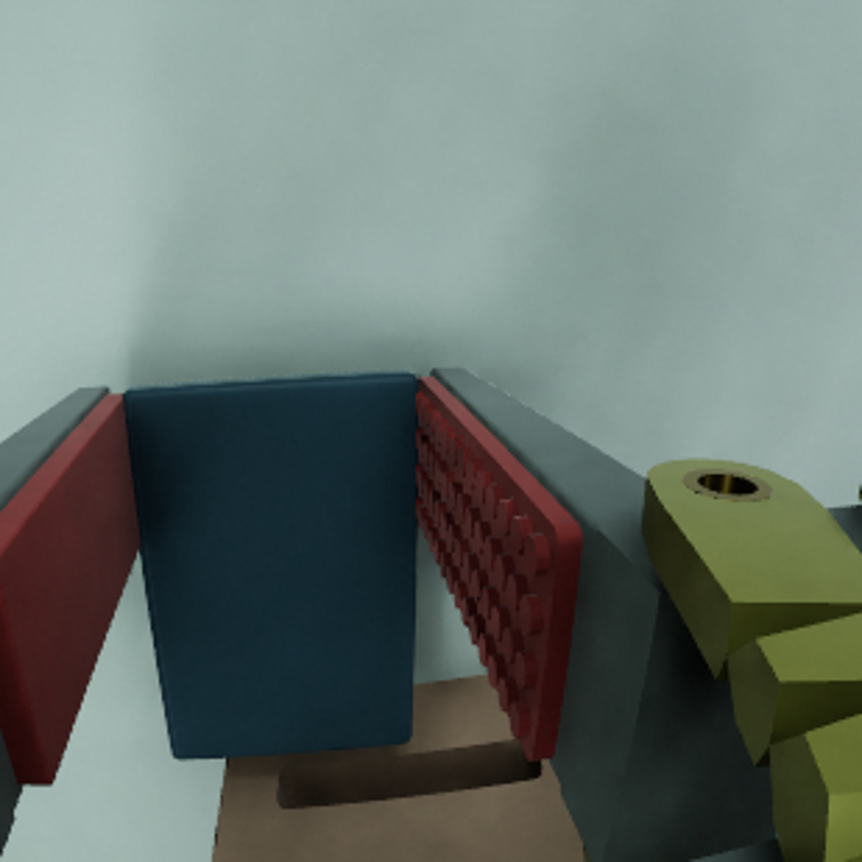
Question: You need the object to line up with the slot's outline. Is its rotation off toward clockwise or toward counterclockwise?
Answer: It's off toward counterclockwise.

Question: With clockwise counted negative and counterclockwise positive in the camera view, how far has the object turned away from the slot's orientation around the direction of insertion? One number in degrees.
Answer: +7°

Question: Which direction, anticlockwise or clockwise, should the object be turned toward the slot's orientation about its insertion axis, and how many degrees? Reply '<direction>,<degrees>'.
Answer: clockwise,7

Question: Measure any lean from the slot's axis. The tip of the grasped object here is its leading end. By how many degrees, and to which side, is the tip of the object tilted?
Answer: 8° to the left

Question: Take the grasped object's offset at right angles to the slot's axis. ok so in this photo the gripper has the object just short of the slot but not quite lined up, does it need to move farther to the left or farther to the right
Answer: farther to the right

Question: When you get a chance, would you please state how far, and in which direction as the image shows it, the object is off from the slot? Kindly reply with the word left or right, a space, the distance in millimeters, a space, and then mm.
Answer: left 18.1 mm

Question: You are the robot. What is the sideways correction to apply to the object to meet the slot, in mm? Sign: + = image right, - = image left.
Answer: +18.1 mm

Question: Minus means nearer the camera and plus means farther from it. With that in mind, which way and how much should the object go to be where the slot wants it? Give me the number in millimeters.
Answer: -5.7 mm

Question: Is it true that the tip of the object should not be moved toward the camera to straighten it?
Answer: Yes
